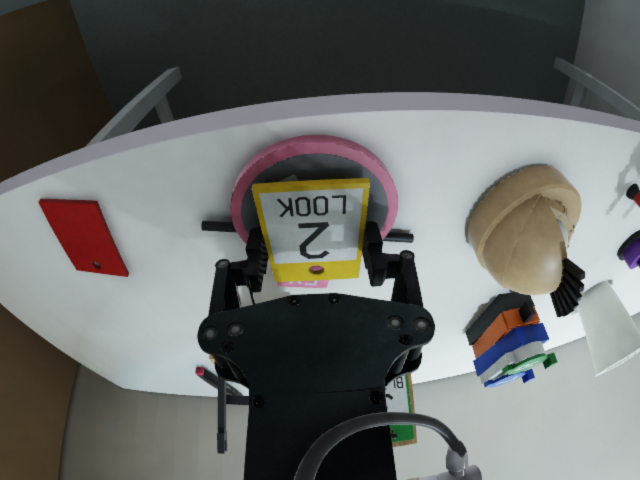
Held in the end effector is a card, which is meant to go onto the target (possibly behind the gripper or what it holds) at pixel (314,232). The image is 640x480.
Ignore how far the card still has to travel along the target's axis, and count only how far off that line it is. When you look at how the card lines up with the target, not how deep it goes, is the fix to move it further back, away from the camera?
Yes
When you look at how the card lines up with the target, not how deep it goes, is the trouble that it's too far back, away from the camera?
No
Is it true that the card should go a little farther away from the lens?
Yes
